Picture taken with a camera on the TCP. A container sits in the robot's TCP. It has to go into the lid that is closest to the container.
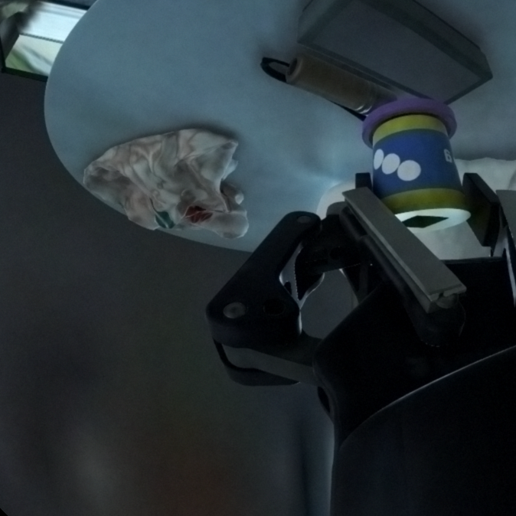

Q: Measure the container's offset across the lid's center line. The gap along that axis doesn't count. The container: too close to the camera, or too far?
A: Too close
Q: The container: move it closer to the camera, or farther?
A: Farther
